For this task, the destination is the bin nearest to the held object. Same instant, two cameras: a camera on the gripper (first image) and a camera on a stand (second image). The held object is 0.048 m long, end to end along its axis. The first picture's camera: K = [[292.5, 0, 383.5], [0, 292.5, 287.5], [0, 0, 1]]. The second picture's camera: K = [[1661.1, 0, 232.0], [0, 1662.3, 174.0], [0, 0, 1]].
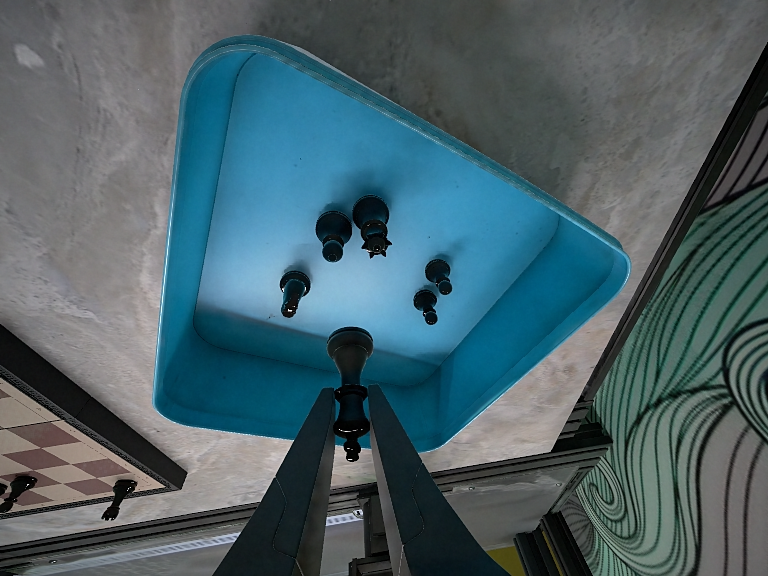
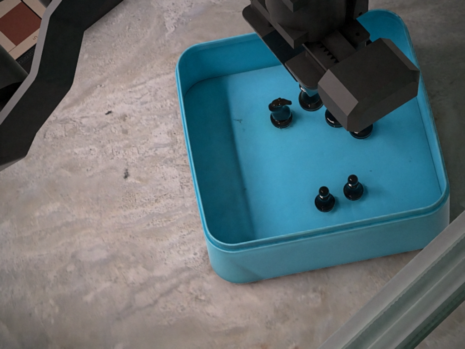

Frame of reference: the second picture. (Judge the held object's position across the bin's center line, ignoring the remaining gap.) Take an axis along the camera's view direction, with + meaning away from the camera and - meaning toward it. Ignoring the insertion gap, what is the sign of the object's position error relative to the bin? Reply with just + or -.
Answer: +
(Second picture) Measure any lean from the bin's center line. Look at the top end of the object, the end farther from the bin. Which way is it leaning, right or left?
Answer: Left
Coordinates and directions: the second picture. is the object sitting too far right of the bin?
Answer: yes
